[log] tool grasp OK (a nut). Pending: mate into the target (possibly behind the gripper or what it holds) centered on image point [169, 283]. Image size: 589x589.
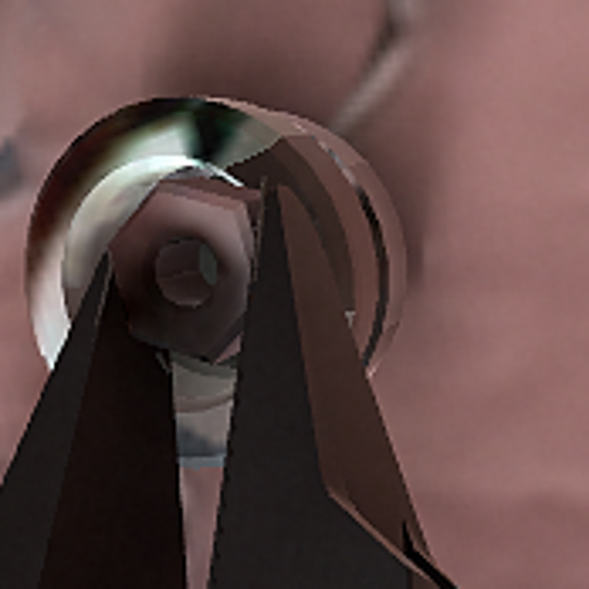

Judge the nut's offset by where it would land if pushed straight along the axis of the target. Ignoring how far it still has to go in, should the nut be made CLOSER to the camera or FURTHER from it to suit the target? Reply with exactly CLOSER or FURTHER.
FURTHER
